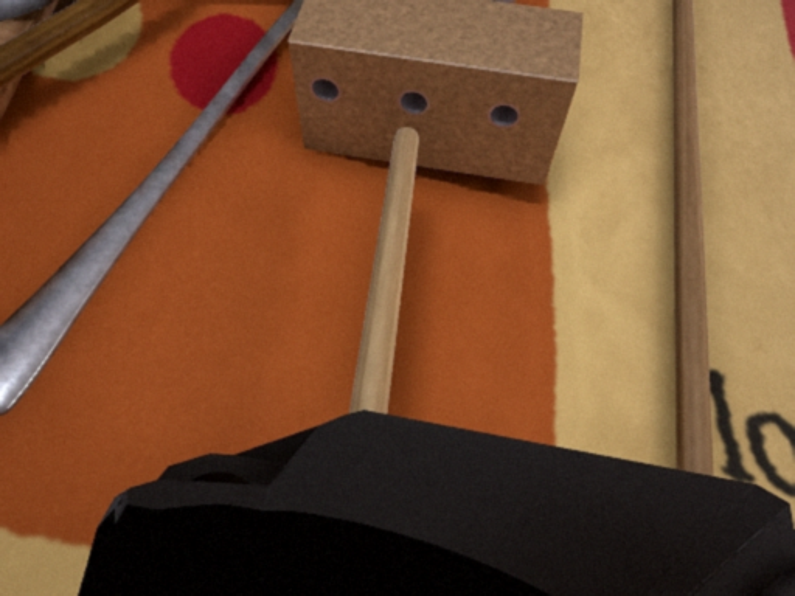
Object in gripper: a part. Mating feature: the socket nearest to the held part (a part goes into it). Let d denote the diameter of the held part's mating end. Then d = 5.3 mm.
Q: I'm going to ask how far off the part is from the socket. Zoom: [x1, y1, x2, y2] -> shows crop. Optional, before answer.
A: [320, 40, 540, 260]
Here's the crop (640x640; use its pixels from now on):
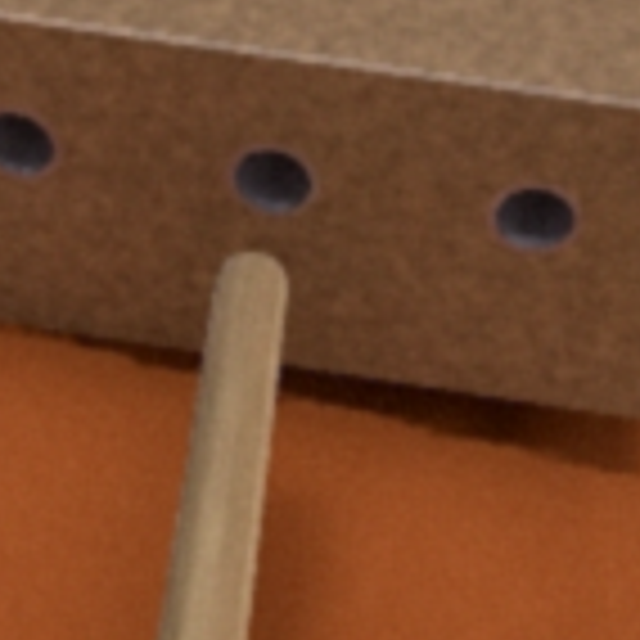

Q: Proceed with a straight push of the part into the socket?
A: No. Swing the part's tail end 4° to the left and 2° away from the viewer, pivoting on its leading end. Shift the part 4.7 mm away from the viewer. Then push it straight in.

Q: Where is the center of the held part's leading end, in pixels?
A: (253, 272)

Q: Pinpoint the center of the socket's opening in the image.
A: (272, 181)

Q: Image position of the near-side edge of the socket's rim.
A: (279, 151)

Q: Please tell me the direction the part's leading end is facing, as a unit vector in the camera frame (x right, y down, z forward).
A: [0.11, -0.85, 0.52]

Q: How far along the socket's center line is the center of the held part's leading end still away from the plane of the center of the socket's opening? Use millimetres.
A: 14.3 mm

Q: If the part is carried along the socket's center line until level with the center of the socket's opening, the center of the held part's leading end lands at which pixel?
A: (286, 136)

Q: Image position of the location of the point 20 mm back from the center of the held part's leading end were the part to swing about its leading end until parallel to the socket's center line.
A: (202, 487)
